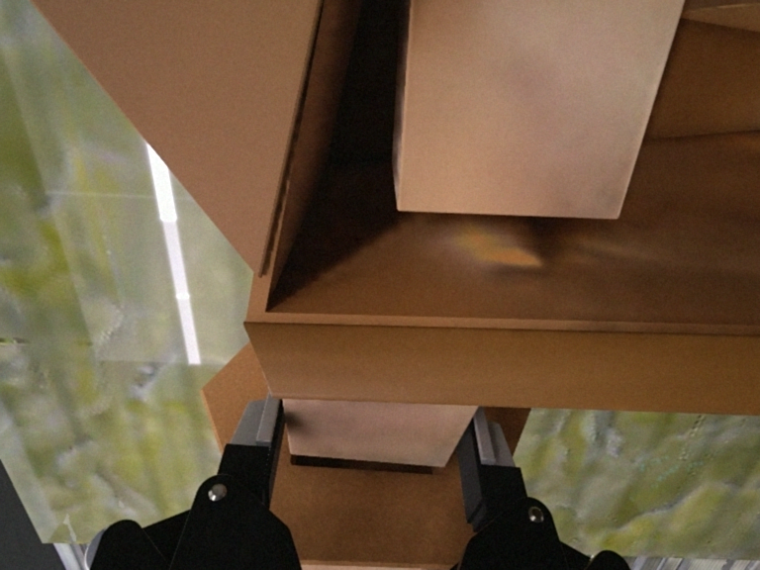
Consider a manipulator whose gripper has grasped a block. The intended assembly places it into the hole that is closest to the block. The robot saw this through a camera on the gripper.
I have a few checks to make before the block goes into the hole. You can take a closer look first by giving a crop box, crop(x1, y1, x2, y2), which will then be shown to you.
crop(230, 300, 490, 560)
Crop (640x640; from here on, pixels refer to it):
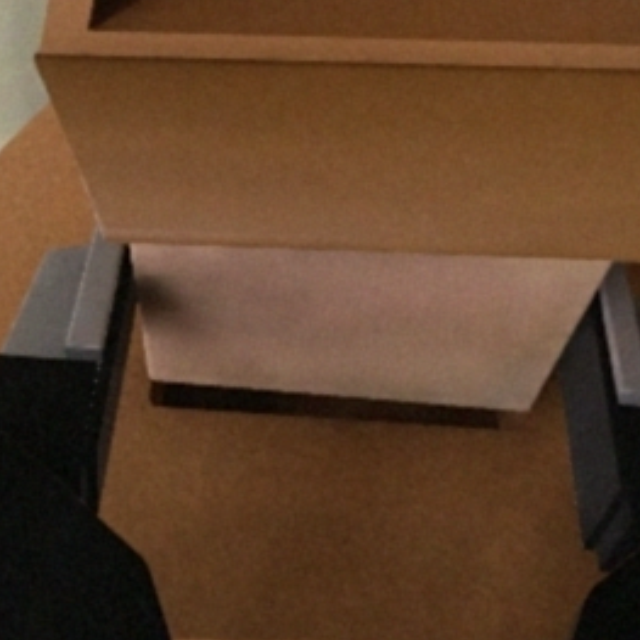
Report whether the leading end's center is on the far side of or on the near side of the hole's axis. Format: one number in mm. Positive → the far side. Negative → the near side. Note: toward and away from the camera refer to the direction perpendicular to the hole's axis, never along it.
-0.1
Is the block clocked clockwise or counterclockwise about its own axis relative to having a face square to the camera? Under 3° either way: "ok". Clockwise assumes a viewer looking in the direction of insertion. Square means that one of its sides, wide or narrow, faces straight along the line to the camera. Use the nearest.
counterclockwise
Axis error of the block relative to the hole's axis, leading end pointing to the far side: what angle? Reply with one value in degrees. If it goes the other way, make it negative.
3
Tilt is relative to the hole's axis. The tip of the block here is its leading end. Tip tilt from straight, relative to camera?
3° away from the camera.
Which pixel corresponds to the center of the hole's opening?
(343, 243)
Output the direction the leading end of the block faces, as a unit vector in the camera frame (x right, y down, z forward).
[-0.11, 0.63, 0.77]
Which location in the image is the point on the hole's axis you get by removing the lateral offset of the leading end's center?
(347, 218)
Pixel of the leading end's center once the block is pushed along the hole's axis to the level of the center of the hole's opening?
(344, 244)
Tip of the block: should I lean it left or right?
Right.
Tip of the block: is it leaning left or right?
Left.
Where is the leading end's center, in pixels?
(347, 219)
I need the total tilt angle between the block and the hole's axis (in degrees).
3°
